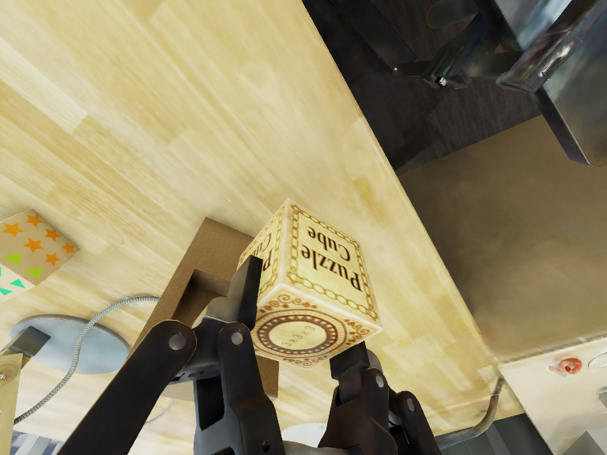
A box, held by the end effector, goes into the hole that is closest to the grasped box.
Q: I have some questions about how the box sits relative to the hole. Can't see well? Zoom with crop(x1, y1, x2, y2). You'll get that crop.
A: crop(60, 155, 360, 455)
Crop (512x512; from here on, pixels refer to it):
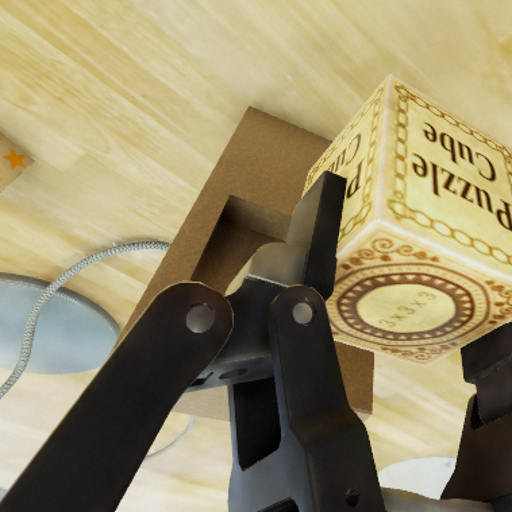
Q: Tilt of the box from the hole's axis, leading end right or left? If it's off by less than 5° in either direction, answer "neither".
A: Left
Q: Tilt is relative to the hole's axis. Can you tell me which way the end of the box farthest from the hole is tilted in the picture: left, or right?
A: Right
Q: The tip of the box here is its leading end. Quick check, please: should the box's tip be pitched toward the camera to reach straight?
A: Yes
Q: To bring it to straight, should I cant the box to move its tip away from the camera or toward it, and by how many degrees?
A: Tip toward the camera, 3°
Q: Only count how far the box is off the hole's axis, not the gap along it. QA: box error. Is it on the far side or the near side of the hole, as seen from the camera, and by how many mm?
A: Near side, 5.9 mm
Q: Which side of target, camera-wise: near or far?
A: Near.
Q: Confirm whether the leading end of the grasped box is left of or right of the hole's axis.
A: Right
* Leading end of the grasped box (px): (362, 261)
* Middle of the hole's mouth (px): (276, 270)
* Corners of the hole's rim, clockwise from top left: (230, 194), (347, 235), (332, 362), (169, 322)
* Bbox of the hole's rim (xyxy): [169, 194, 347, 362]
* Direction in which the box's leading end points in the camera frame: [-0.59, 0.62, 0.51]
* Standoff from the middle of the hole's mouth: 39.6 mm
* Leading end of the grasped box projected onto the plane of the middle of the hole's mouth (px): (318, 316)
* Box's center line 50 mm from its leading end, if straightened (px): (434, 171)
